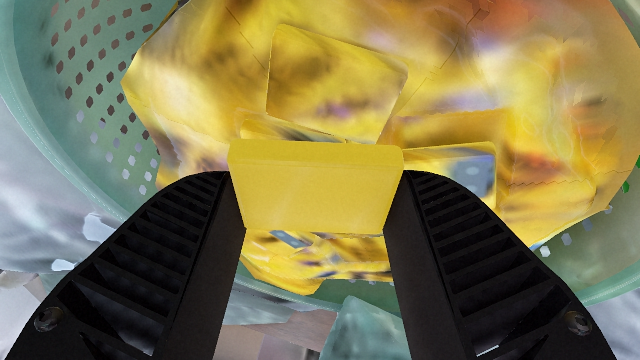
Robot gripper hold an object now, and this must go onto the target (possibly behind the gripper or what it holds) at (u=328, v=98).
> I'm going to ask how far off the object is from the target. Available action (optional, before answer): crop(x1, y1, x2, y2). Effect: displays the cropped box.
crop(140, 0, 460, 320)
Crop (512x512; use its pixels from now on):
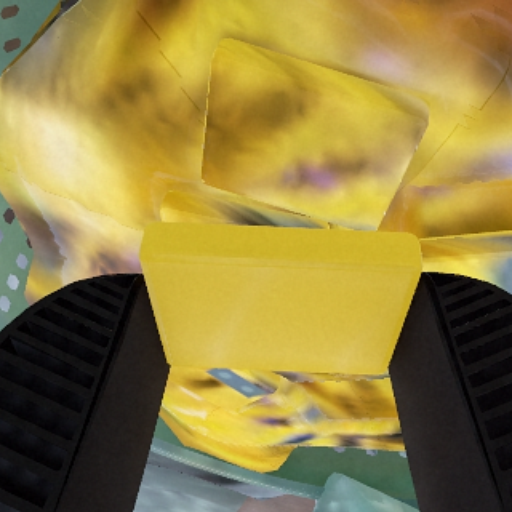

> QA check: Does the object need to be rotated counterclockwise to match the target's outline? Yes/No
No

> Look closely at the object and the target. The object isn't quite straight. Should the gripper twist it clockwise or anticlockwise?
clockwise

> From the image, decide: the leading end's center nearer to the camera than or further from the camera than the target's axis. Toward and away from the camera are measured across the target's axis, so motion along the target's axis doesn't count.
further

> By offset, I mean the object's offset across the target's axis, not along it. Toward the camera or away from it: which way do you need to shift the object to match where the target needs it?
Toward

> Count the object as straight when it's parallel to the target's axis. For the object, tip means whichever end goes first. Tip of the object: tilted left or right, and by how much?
Left by 11°

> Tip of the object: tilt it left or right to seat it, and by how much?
Right by 11°

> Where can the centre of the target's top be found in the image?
(301, 156)

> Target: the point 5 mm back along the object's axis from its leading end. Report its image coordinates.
(278, 314)

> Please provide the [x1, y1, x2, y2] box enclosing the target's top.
[197, 52, 431, 238]

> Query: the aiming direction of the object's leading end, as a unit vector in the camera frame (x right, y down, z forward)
[0.03, -0.80, 0.61]

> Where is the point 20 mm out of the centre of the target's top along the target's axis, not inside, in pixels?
(278, 230)

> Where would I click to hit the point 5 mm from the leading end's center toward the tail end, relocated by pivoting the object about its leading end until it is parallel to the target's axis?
(273, 314)

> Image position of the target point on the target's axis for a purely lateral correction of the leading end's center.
(263, 276)

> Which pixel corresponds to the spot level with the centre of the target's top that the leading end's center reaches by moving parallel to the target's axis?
(314, 170)
